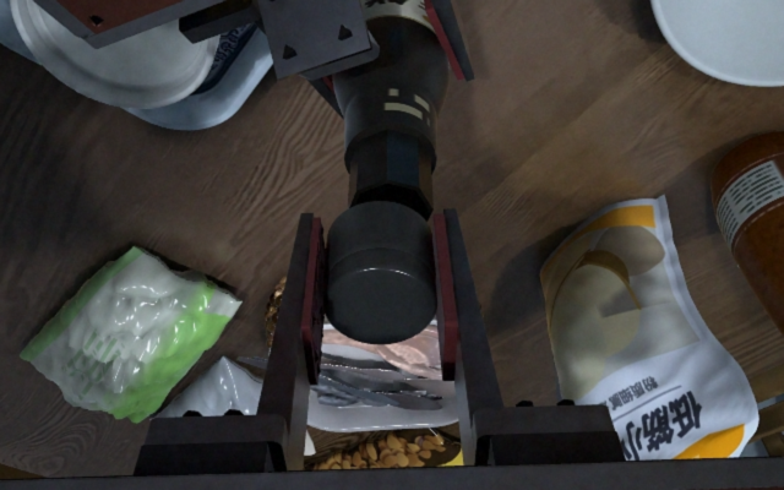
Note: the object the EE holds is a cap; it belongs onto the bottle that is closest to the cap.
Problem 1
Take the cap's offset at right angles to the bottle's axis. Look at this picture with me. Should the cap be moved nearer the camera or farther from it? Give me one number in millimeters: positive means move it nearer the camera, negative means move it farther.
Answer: +3.0 mm

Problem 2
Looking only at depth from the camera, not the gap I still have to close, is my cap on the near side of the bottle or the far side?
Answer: It's on the far side.

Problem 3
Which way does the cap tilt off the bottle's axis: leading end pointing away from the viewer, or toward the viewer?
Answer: away

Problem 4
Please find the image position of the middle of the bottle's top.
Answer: (390, 212)

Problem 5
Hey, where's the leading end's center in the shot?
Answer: (380, 243)

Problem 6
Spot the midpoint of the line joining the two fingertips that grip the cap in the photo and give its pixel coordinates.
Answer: (379, 243)

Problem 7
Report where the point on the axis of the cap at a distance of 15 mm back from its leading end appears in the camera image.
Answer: (380, 278)

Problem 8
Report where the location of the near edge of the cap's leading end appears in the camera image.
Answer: (380, 200)

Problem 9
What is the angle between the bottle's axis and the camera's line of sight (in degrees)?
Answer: 44°

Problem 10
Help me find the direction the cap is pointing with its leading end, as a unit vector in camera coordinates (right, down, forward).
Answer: [-0.02, -0.64, 0.76]

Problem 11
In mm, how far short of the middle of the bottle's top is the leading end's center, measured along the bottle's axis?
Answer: 10.2 mm

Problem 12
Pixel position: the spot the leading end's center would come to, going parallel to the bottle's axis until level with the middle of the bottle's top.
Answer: (380, 219)
